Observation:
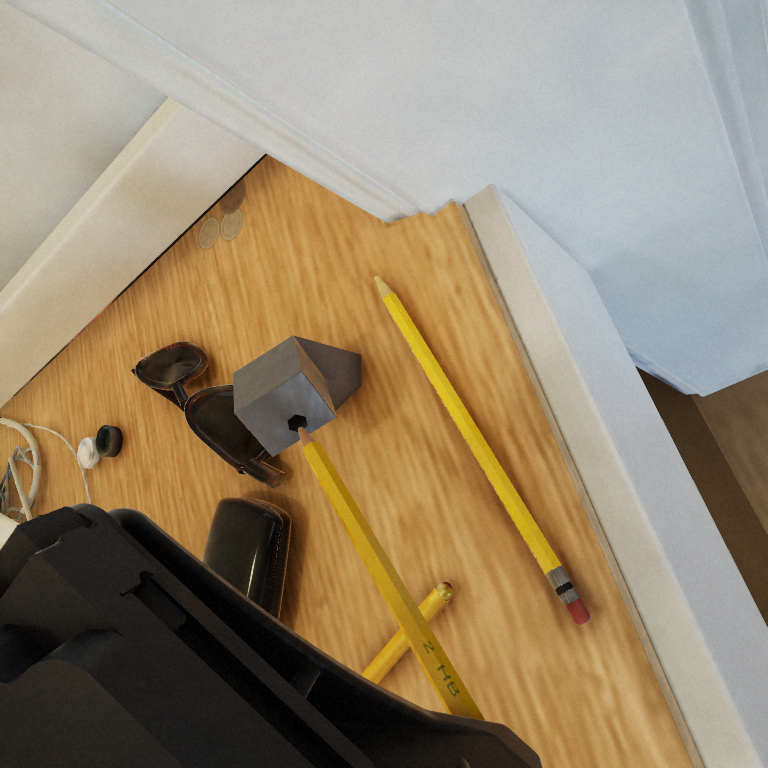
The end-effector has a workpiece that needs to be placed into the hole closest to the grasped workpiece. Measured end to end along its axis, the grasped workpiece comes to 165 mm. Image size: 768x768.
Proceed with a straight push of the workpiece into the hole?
No. Swing the workpiece's tail end 12° to the left and 10° nearer to the camera, pivoting on its leading end. Then slide it straight in.
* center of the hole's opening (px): (297, 423)
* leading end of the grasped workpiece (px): (298, 426)
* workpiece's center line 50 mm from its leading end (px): (349, 513)
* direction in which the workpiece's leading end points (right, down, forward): [-0.44, -0.54, 0.71]
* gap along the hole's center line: 0.0022 m
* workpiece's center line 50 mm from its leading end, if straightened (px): (315, 505)
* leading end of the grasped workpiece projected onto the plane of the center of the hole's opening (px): (298, 423)
